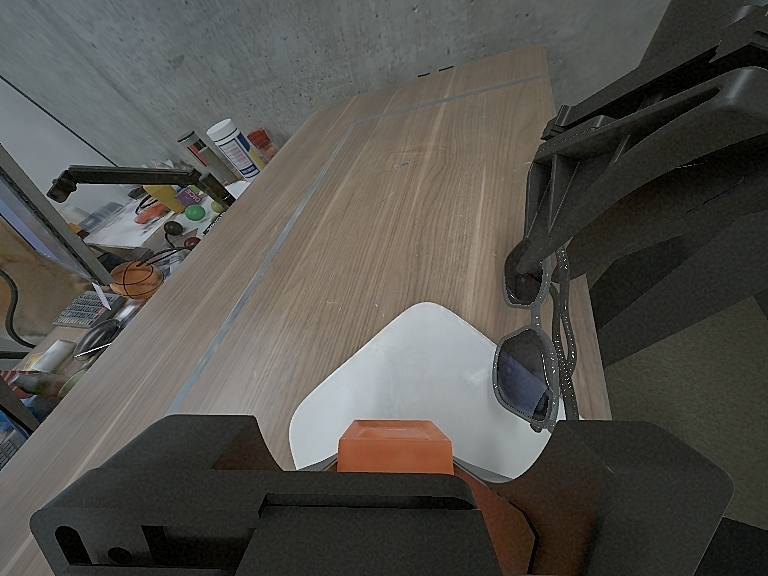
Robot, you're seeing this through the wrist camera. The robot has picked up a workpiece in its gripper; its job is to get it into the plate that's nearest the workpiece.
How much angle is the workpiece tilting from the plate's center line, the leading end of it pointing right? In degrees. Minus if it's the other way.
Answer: -16
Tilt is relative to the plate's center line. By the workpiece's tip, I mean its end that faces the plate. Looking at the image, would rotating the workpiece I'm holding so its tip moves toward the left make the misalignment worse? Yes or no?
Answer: Yes
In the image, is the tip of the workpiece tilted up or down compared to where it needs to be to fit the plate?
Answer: up
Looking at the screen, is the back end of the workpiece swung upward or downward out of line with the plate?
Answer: downward
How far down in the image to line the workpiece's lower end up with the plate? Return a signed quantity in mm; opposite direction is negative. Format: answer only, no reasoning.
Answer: -13
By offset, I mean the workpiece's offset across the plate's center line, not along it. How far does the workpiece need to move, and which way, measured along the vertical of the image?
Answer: 13 mm toward the top
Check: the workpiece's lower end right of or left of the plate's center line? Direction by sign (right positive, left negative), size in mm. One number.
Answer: -15
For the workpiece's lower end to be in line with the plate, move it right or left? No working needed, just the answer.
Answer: right
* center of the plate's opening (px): (423, 441)
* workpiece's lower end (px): (392, 466)
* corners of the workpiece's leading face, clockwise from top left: (354, 419), (431, 420), (437, 521), (349, 520)
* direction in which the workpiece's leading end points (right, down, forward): [0.02, 0.37, 0.93]
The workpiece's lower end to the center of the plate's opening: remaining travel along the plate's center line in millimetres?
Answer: Unclear when looking along the axis: roughly 33 to 57 mm. A side view would settle it.
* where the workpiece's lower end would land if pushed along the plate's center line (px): (407, 460)
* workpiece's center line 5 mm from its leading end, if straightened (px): (390, 467)
